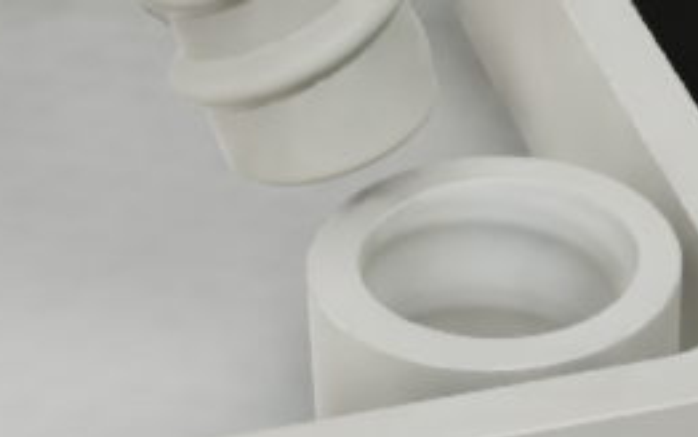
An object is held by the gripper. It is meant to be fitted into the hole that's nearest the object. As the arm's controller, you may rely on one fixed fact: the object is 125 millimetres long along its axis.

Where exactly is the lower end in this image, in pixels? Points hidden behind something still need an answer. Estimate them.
[335, 129]
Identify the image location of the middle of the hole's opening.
[498, 256]
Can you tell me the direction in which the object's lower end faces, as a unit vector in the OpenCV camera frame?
[0.30, 0.77, 0.57]
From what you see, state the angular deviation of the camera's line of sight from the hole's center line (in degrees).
56°
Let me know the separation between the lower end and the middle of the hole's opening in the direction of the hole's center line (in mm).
5 mm
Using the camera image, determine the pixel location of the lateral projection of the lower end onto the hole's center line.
[497, 210]
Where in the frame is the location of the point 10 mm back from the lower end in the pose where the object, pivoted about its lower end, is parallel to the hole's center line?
[329, 31]
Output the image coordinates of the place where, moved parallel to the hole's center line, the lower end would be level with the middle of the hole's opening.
[337, 174]
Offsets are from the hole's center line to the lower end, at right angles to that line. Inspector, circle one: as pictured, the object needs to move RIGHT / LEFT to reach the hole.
Right
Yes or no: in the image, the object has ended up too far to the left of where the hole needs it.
Yes
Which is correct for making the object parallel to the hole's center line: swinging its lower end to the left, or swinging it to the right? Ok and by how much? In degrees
left, 16°
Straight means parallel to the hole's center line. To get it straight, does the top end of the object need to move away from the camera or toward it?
Toward
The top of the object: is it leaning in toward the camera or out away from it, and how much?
Out away from the camera, 4 degrees
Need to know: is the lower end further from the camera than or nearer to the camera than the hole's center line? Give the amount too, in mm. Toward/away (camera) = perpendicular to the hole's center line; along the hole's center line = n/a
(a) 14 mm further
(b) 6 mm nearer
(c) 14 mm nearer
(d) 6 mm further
a
